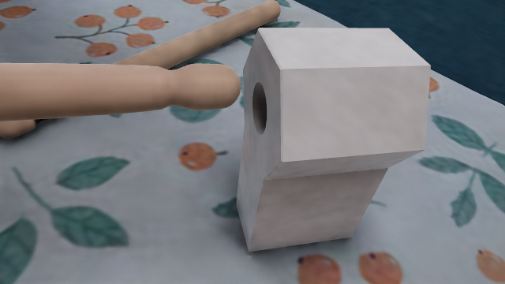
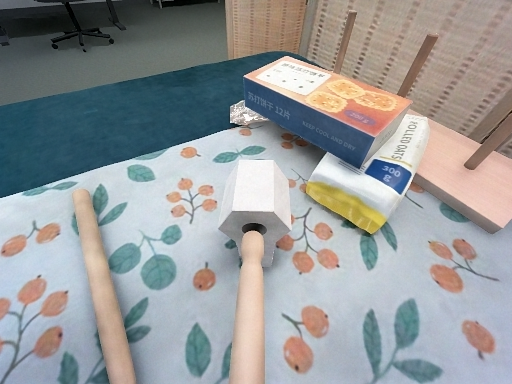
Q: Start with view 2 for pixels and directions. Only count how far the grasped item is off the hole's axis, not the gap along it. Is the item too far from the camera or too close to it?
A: Too close to the camera, by 9.8 mm.
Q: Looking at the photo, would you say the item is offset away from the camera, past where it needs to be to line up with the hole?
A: No
